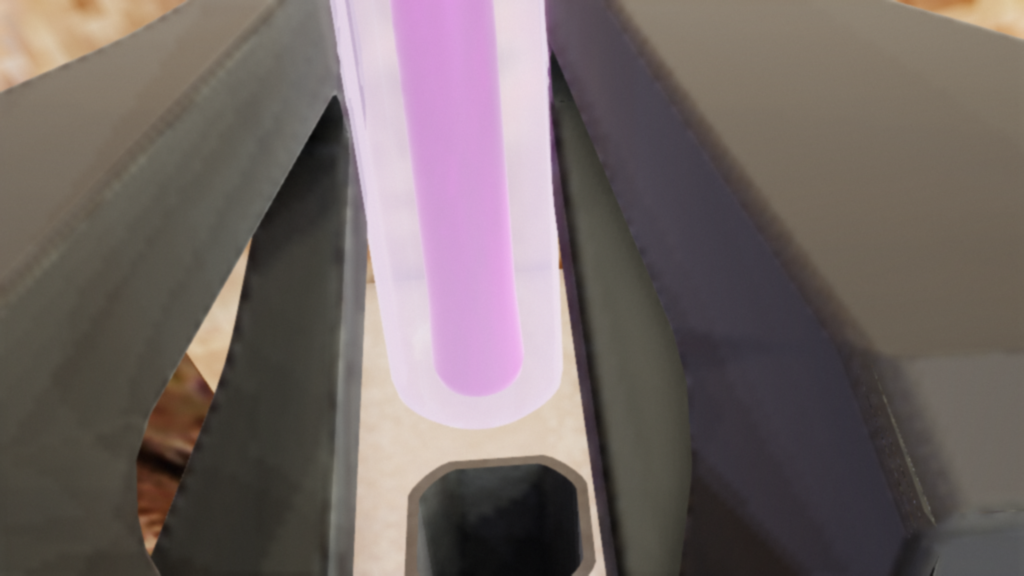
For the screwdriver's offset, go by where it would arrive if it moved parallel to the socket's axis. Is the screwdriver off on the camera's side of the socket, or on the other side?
the other side
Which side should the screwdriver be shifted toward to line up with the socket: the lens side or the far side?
the lens side
